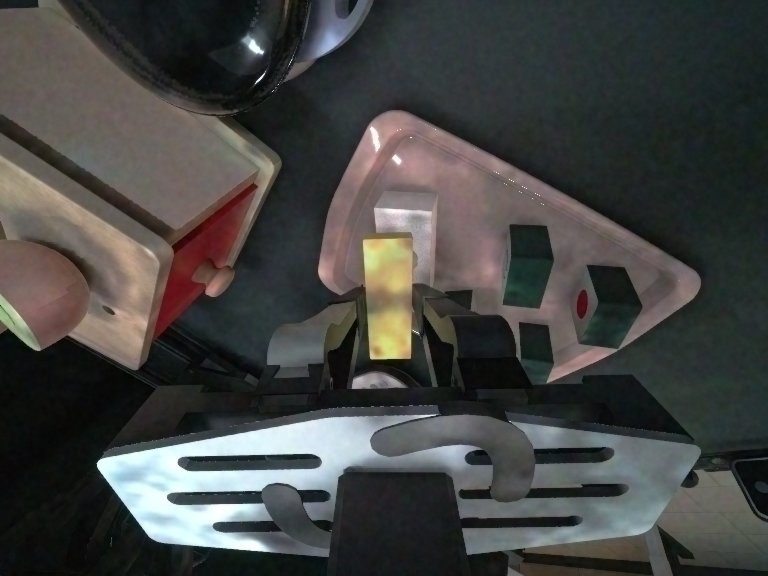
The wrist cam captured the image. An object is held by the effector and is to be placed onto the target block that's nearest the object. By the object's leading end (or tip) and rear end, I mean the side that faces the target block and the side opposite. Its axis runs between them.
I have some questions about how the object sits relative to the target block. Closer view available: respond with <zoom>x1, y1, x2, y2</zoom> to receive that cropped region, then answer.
<zoom>290, 210, 480, 400</zoom>
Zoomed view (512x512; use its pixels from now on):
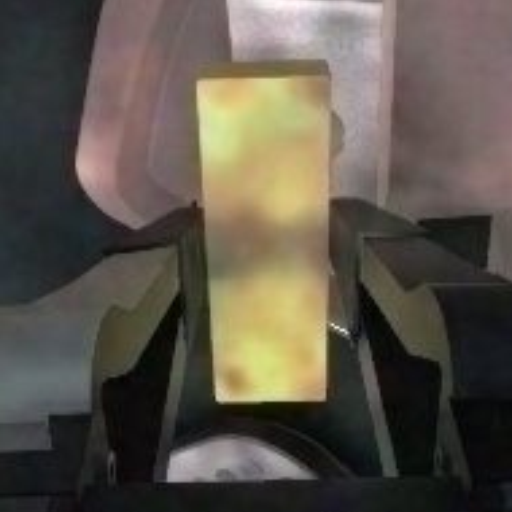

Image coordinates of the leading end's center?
(267, 233)

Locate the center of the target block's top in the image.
(305, 133)

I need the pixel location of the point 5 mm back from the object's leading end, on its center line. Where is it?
(267, 245)

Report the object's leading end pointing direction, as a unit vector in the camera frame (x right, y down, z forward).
[0.01, -0.48, 0.88]

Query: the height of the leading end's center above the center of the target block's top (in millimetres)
35.9 mm

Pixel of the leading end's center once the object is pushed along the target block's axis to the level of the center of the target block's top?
(304, 133)

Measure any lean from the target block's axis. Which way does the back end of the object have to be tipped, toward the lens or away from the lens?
Away from the lens

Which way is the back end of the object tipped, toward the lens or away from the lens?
Toward the lens

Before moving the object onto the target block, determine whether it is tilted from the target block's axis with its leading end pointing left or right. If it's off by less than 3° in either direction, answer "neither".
Left

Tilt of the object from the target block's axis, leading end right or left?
Left
